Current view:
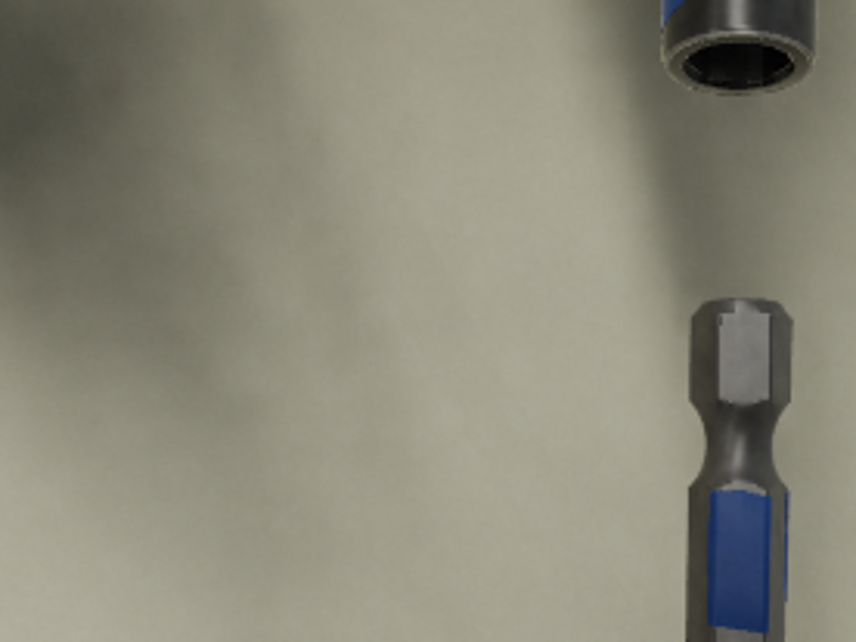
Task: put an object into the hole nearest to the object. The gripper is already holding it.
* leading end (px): (741, 302)
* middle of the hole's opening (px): (739, 66)
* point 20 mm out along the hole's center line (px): (734, 368)
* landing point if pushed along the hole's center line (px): (745, 83)
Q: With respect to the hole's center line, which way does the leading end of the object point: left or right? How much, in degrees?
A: 0°
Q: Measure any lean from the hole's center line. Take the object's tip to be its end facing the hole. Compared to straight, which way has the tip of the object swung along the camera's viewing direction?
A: Toward the camera
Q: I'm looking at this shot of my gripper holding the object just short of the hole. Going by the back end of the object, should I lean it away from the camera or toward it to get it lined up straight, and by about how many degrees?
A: Toward the camera, 8°
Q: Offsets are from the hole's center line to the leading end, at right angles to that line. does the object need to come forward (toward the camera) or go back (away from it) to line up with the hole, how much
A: forward, 3 mm
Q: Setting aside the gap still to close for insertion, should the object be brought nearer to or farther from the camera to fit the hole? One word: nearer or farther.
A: nearer
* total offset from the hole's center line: 3 mm
